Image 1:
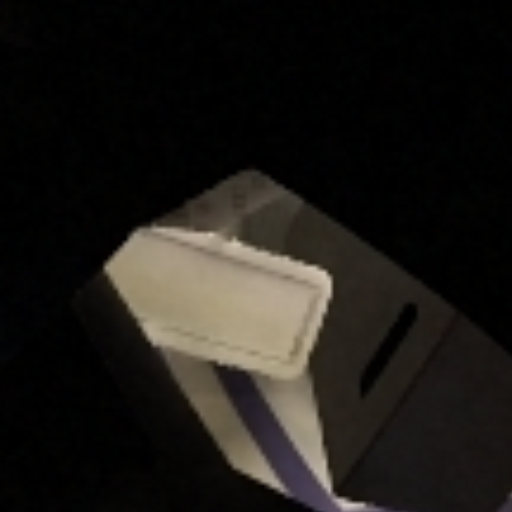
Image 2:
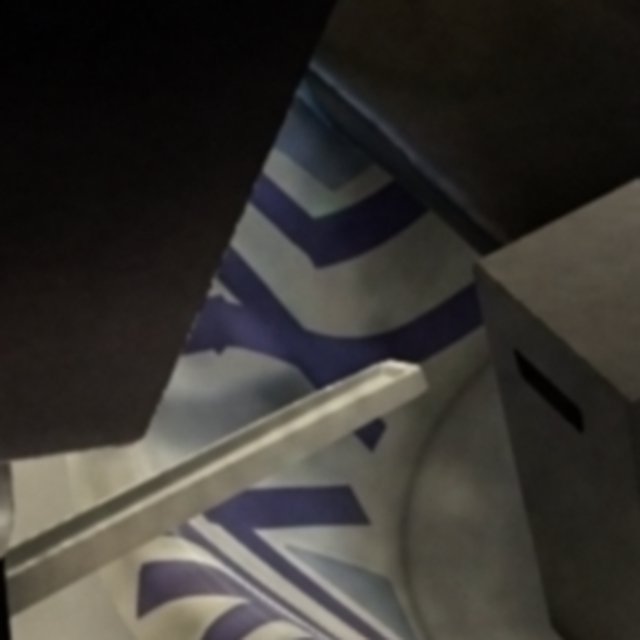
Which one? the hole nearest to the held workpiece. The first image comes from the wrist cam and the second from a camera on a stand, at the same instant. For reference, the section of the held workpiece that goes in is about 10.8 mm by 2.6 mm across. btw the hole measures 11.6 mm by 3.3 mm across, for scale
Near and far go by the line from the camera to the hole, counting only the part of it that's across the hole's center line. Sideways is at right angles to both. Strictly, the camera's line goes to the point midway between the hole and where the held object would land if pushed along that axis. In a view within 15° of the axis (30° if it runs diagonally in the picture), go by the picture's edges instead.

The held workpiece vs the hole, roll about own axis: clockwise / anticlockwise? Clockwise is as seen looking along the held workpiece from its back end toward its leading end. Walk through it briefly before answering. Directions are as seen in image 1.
Across its leading end, its midline runs from (295, 382) to (334, 273)
Matched to the hole, that would run from (289, 370) to (341, 283)
So it's rolled about 28° anticlockwise
Answer: Anticlockwise

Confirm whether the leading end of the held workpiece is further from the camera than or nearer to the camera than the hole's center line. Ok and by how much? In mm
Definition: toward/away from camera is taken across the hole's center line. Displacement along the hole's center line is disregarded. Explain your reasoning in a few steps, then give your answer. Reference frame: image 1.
Image 1: leading end at (315, 327), hole at (387, 348)
Image 2: leading end at (409, 373), hole at (549, 392)
Let g be the gap along the axis, d the offset away from image 1's camera, and s the offset downward in image 1
s ≈ 0.0 mm
In image 1 it looks 6.8 mm out along the axis: 0.91 g + 0.42 d = 6.8
In image 2 it looks -7.1 mm across the axis (down is positive): 0.98 d + 0.19 s = -7.1
Solving: g = 10.8 mm, d = -7.2 mm
Answer: 7.2 mm nearer
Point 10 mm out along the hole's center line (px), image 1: (297, 322)
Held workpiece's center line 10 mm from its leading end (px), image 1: (213, 297)
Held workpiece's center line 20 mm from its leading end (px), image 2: (207, 482)
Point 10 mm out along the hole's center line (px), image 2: (452, 443)
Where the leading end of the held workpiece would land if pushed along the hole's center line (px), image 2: (516, 317)
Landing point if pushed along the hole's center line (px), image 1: (418, 357)

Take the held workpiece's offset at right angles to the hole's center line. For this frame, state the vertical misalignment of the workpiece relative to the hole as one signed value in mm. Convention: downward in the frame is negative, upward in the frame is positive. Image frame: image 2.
+7.1 mm
